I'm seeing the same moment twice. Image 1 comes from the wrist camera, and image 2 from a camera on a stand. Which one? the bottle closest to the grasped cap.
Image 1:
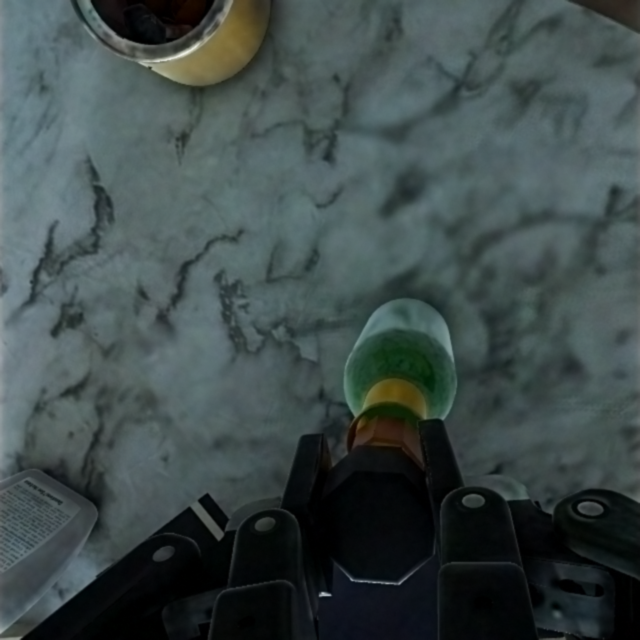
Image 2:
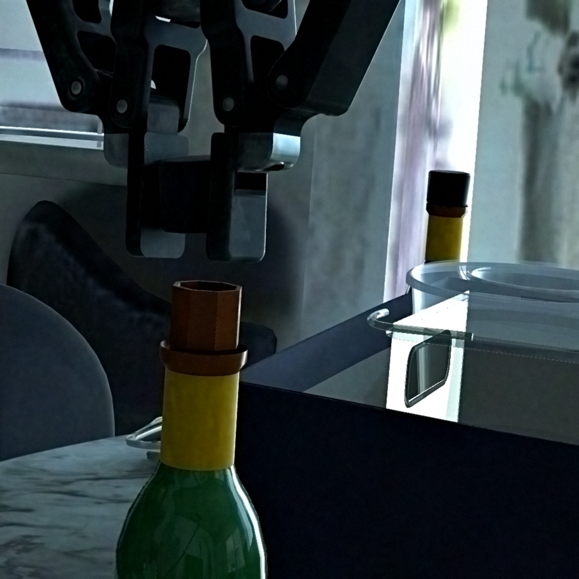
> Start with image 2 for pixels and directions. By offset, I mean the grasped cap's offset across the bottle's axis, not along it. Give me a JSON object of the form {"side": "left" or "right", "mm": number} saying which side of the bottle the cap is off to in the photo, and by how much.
{"side": "left", "mm": 2}
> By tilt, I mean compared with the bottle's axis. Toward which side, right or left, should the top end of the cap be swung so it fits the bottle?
right
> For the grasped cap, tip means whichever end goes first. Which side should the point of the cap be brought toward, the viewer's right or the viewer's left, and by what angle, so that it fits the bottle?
The viewer's left, 7°
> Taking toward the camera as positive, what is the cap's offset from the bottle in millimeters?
3 mm
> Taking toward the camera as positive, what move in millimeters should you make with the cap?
-3 mm
